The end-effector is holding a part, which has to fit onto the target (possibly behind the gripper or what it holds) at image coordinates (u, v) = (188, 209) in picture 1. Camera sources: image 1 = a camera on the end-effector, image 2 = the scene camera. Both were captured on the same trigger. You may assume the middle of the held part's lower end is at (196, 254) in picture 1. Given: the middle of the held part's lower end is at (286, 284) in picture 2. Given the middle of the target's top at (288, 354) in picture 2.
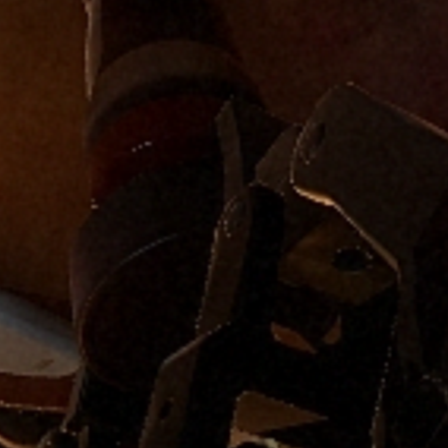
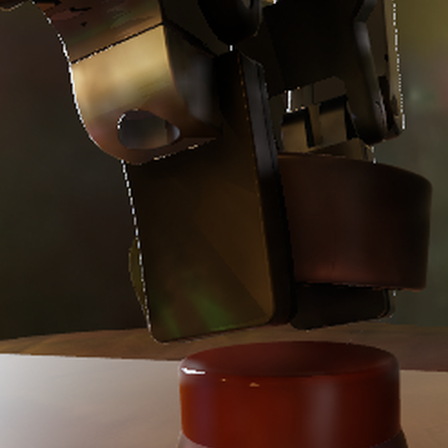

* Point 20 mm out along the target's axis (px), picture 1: (200, 280)
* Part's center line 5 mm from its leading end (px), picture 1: (201, 271)
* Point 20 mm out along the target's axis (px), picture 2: (286, 246)
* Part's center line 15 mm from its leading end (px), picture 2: (291, 201)
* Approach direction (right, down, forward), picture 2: [0.02, 0.98, 0.20]
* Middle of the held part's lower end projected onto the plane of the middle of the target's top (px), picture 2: (288, 354)
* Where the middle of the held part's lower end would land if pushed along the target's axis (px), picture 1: (188, 208)
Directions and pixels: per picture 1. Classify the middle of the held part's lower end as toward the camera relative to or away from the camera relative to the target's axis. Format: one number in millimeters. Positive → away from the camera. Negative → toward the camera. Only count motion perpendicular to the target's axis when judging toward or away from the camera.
0
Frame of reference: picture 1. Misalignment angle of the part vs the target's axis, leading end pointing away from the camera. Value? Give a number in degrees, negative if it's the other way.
4
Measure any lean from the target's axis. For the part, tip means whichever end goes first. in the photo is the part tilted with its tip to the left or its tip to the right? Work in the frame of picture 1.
left
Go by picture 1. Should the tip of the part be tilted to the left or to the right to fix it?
The tip should be tilted to the right.
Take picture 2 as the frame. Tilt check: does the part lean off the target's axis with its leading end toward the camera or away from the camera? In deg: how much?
Toward, 5°
